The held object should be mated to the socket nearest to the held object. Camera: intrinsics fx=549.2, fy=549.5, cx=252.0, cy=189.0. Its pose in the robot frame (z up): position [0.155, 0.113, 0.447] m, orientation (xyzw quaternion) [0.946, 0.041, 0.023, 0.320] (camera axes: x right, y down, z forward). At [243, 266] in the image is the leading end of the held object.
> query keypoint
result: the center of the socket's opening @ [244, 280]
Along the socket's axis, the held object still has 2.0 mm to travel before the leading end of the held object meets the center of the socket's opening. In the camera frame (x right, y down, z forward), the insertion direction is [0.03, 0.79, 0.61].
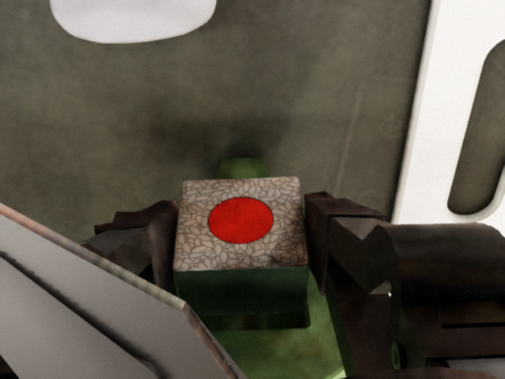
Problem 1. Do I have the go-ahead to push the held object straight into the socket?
Not yet. Swing the held object's rear end 4.4 degrees away from the camera, pivoting on its leading end. Move the held object 0.4 cm toward the camera. Then push it straight in.
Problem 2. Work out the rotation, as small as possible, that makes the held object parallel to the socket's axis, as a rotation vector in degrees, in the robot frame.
[-4, -1, 0]
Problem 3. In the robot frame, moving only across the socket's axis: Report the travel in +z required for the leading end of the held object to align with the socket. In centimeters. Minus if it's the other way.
+0.4
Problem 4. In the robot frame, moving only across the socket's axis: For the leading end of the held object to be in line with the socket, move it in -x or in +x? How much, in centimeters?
0.0 cm
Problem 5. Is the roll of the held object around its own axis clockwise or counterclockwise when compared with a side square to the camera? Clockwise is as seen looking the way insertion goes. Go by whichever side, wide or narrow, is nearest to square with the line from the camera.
Clockwise
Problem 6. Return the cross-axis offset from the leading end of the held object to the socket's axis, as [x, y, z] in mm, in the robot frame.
[0.0, 0.0, 4.3]
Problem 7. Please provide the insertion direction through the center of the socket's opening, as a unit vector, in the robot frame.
[0.12, -0.99, 0.00]
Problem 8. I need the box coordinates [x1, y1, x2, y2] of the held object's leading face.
[180, 222, 307, 317]
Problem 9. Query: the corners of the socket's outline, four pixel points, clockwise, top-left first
[187, 241], [299, 237], [311, 327], [178, 332]
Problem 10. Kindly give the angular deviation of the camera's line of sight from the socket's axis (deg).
43.1 degrees
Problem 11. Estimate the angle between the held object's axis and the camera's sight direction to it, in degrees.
40.3 degrees
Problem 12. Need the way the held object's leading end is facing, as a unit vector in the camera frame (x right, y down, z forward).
[0.03, 0.74, 0.67]
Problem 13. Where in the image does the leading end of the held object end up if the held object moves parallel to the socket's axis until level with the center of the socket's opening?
[243, 270]
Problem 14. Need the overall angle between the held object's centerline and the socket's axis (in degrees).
4.4 degrees
